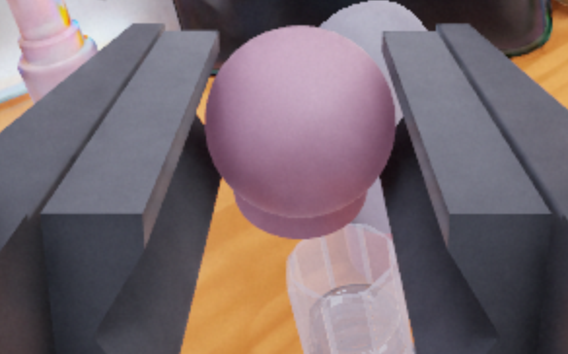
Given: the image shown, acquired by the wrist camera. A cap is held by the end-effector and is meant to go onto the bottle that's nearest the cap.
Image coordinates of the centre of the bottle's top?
(341, 259)

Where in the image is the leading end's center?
(300, 187)

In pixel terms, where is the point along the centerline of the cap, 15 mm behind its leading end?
(300, 110)

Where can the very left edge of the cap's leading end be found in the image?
(233, 194)

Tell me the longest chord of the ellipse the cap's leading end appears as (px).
134

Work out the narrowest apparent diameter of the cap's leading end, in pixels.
100

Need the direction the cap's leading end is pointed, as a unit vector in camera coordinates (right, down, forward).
[0.00, 0.75, 0.66]

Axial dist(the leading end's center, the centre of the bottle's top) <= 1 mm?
no

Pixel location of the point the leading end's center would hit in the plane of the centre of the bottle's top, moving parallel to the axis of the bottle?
(319, 269)

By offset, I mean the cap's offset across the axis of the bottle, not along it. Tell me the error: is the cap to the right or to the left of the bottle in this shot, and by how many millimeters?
To the left, 3.7 millimeters

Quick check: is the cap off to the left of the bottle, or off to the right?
It's off to the left.

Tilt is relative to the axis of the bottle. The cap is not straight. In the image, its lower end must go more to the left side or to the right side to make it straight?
right

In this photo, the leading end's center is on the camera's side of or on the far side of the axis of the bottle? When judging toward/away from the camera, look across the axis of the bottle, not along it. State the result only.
camera's side

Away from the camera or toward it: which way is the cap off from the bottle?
toward

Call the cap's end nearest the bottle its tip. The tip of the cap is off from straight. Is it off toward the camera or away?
away

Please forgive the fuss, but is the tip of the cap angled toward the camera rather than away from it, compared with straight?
No
